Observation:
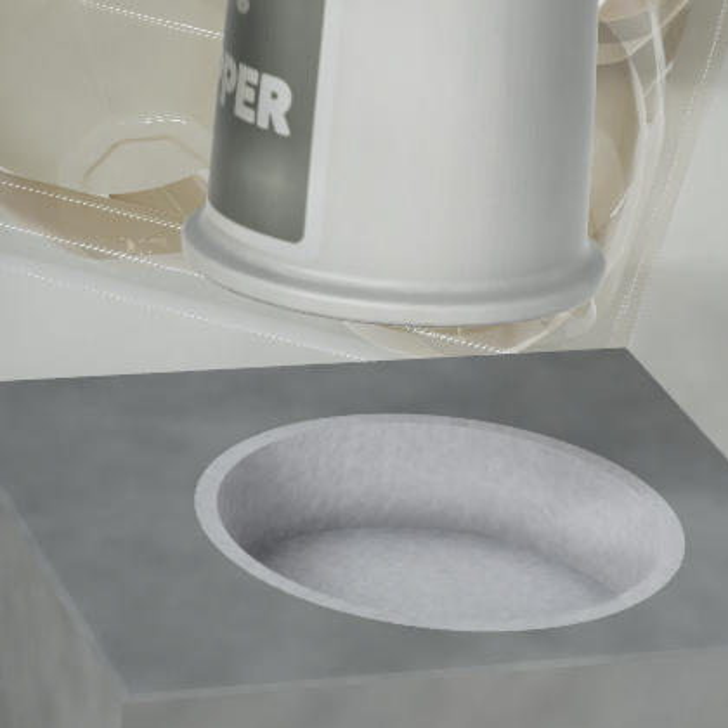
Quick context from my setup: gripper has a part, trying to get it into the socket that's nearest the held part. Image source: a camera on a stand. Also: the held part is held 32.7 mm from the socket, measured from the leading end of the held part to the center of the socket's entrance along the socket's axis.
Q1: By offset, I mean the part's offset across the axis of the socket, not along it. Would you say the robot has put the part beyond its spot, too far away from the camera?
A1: No

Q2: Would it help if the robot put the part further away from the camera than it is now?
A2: Yes

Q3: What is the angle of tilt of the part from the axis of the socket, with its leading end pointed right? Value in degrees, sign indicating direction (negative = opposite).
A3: 1

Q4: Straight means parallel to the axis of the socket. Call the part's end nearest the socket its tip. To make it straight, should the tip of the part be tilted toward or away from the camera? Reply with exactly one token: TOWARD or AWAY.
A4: AWAY
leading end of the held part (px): (393, 267)
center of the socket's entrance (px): (440, 517)
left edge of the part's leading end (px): (180, 248)
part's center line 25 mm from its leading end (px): (410, 43)
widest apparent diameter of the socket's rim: 449 px
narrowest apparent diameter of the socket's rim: 193 px
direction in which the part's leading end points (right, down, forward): [-0.09, 0.94, 0.33]
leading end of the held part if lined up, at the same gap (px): (470, 251)
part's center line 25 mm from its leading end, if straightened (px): (415, 50)
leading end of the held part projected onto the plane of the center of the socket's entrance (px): (365, 536)
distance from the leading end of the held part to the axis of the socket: 11 mm
